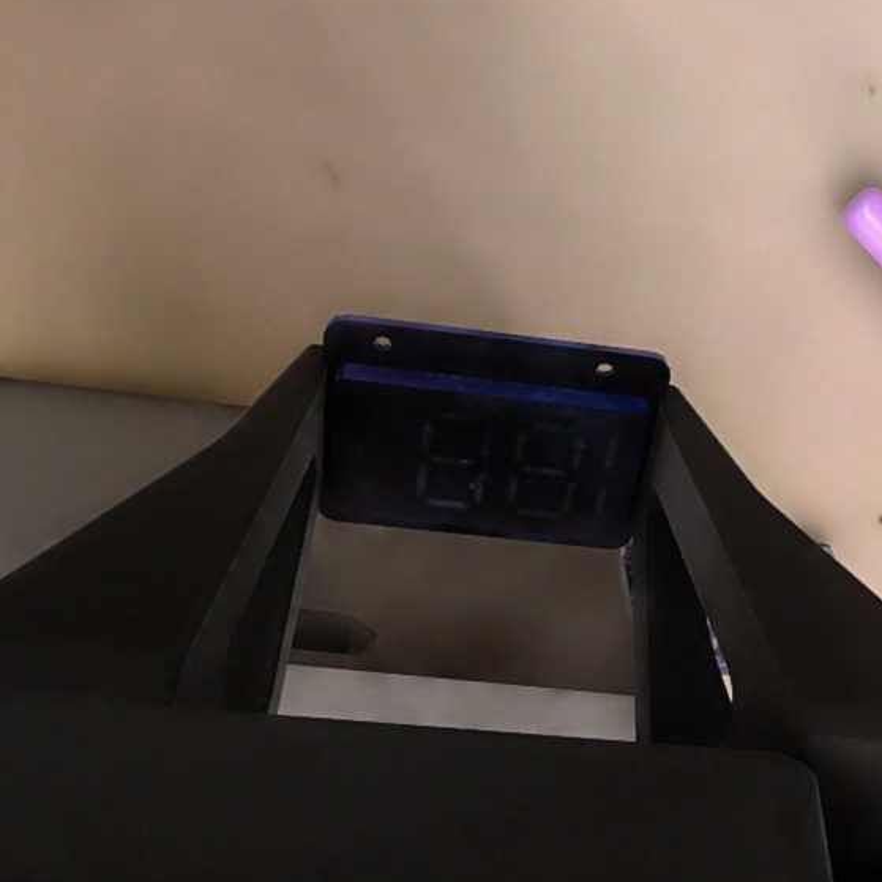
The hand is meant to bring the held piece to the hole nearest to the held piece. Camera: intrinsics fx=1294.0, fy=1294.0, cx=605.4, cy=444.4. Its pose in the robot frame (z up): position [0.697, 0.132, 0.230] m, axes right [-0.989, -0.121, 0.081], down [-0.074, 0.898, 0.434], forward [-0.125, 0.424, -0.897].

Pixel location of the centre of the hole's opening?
[214, 618]
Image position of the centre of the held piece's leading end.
[474, 532]
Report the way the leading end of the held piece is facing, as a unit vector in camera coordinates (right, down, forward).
[-0.17, 0.78, 0.60]
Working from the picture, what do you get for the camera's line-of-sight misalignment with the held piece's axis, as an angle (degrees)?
48
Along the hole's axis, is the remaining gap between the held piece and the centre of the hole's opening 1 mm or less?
No
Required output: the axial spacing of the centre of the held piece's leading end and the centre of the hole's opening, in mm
18.1
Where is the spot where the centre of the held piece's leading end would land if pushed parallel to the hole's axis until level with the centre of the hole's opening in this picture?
[458, 639]
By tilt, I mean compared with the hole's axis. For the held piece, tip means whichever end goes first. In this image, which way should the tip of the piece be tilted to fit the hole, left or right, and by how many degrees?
Left, 2 degrees
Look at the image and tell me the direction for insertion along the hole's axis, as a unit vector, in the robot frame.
[0.05, 1.00, 0.00]
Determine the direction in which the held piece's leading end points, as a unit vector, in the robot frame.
[0.03, 0.98, -0.21]
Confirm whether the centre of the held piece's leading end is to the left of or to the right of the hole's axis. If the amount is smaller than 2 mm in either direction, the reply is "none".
Right
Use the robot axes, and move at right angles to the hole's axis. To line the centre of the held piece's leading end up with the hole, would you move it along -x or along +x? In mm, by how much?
34.5 mm +x
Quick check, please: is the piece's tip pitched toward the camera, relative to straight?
No
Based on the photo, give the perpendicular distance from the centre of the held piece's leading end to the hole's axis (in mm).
34.6
